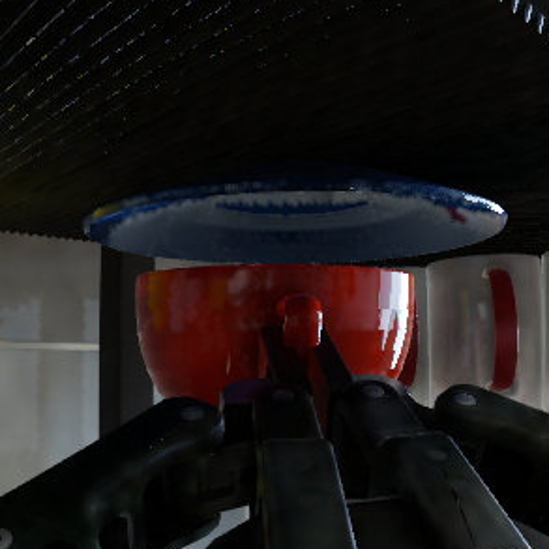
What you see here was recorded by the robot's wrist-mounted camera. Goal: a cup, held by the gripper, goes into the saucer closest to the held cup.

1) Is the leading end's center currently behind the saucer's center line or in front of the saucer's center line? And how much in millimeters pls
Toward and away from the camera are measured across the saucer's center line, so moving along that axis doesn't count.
Can't tell exactly from this view: probably between 14.0 mm in front and 4.0 mm behind. A closer look or another angle would help.
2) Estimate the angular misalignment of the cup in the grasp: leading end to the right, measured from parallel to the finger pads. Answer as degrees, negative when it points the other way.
1
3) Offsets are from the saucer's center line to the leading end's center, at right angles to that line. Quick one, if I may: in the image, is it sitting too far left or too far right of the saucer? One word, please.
left
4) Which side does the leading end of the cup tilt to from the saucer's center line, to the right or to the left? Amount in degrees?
1° right
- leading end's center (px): [275, 278]
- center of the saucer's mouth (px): [290, 235]
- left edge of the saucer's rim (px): [100, 240]
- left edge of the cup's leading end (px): [139, 278]
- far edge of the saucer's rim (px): [288, 259]
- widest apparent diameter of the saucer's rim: 394 px
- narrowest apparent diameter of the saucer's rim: 67 px
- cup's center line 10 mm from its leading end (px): [275, 307]
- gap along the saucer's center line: 14.5 mm
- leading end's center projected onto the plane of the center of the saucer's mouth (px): [274, 236]
